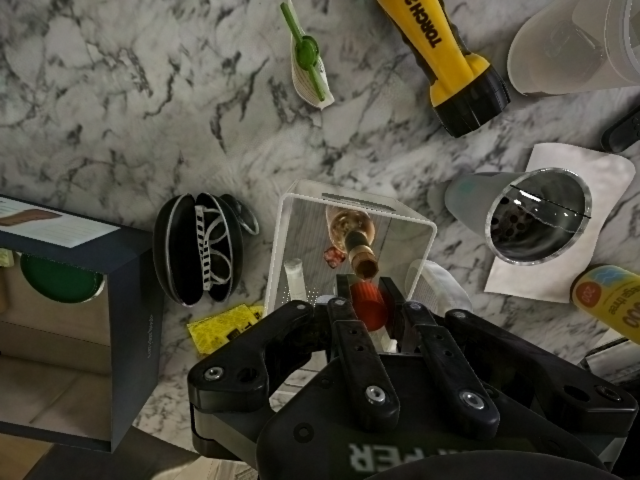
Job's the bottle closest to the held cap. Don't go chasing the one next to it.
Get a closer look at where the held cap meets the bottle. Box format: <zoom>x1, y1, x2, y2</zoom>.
<zoom>300, 240, 400, 340</zoom>
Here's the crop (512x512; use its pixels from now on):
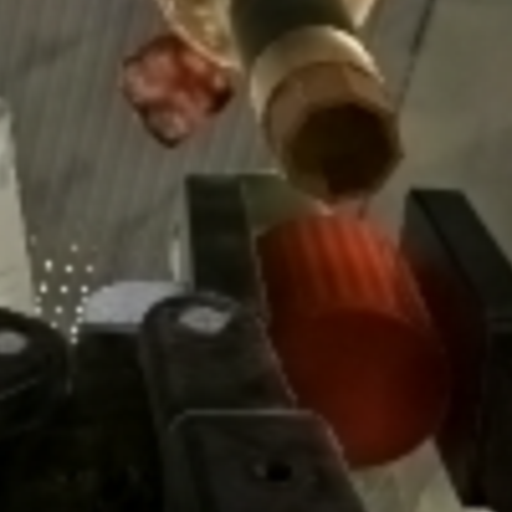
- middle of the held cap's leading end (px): [320, 292]
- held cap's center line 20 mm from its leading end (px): [348, 398]
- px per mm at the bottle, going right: 6.8
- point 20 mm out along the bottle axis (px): [368, 219]
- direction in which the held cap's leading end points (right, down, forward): [0.00, -0.37, 0.93]
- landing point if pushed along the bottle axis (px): [279, 155]
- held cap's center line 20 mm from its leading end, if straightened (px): [350, 396]
